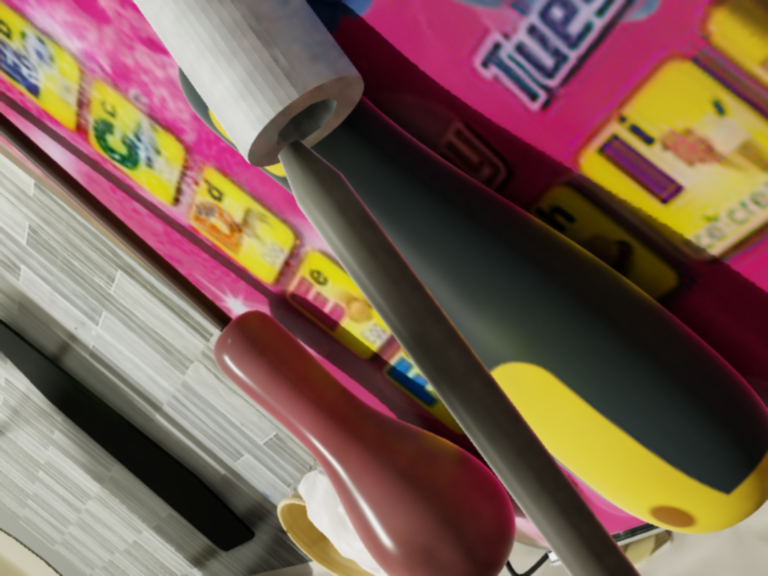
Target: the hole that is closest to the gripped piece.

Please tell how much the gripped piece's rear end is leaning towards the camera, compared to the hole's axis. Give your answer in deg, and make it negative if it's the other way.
-3.6
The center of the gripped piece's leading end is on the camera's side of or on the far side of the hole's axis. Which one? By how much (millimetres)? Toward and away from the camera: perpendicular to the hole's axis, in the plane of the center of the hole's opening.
0 mm
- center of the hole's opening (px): (306,122)
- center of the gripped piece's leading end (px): (289,148)
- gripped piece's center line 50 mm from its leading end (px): (545,495)
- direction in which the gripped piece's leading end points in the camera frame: [-0.59, -0.80, 0.07]
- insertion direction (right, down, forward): [-0.58, -0.81, 0.14]
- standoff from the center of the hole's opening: 1 mm
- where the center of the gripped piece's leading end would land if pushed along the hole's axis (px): (284,141)
